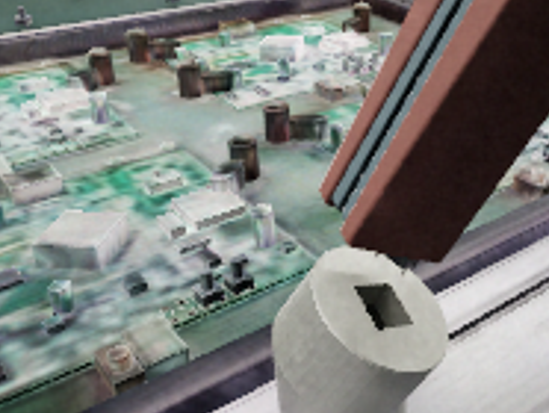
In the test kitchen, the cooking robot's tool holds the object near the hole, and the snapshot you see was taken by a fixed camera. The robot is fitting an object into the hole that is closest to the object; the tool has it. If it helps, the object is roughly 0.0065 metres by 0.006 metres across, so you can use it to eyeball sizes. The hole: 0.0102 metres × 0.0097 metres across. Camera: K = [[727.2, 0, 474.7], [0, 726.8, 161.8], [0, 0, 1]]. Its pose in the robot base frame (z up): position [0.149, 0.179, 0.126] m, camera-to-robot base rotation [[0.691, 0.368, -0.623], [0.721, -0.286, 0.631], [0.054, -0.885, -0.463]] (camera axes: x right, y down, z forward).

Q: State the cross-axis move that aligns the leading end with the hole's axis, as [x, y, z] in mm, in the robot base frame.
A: [4.9, -2.3, -1.3]
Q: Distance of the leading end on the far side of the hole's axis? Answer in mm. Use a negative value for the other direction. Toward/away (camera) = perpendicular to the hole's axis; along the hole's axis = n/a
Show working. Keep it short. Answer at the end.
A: Leading end at (395, 262), hole at (384, 305)
Gap along the axis ≈ 6.2 mm
Pushed straight in, it lands at (378, 283)
Its miss has a component of 13.3 px to the far side
Scale that way ≈ 3.12 px/mm
Offset = 13.3 / 3.12 = 4.3 mm
Final answer: 4.3
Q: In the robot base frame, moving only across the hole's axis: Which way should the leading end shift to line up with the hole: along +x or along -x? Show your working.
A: Move right ≈ 3.6 mm, along [0.78, 0.36, -0.52]
Move to the far side ≈ -4.3 mm, along [-0.49, 0.86, -0.15]
x: 3.6 × 0.78 + -4.3 × -0.49 = 4.9 mm
Final answer: +x
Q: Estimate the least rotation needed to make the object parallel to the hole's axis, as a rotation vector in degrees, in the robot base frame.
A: [-2, 9, -3]
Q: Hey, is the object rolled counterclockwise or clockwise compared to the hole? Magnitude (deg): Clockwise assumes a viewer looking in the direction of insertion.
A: Hard to tell from this view: somewhere between 12° counterclockwise and 46° counterclockwise. I'd look again from closer, or from another side.
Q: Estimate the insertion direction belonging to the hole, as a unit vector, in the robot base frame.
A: [-0.39, -0.37, -0.84]
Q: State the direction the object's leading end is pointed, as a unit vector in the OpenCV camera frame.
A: [-0.47, 0.82, 0.34]
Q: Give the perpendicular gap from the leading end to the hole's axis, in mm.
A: 5.6 mm
